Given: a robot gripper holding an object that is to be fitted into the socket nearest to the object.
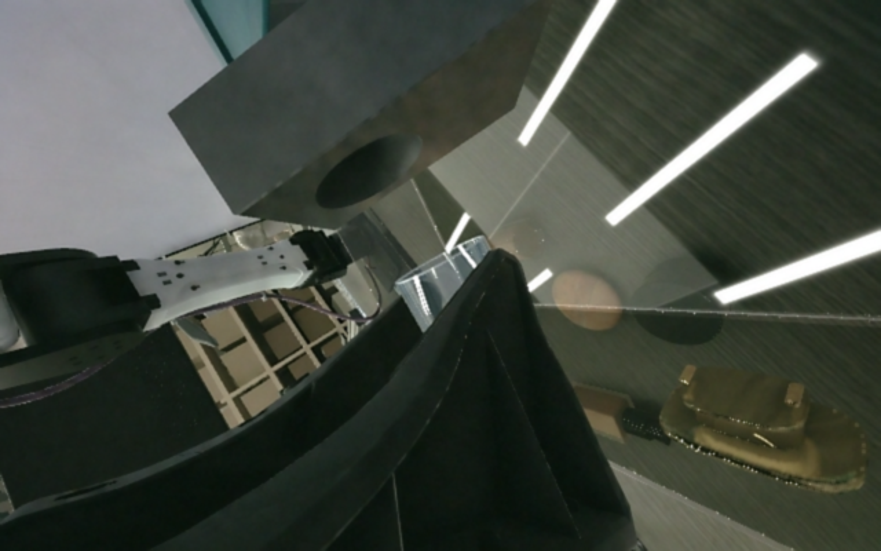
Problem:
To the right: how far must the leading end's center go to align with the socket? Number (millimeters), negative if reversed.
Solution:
-4

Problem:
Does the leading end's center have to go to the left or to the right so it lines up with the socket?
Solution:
left

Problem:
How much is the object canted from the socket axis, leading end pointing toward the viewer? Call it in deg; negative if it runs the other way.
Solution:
6

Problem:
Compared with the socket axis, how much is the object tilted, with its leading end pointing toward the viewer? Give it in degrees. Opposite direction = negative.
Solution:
6

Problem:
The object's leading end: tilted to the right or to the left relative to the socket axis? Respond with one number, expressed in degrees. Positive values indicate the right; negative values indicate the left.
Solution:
4

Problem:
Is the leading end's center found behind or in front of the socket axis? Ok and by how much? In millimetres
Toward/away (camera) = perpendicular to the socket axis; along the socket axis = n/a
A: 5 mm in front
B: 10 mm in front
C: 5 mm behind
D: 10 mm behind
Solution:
D
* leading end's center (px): (438, 258)
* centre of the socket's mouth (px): (371, 174)
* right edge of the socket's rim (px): (422, 142)
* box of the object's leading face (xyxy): [394, 234, 483, 283]
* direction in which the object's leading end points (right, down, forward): [-0.47, -0.87, -0.13]
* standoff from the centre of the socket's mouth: 37 mm
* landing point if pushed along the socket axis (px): (387, 176)
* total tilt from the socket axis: 7°
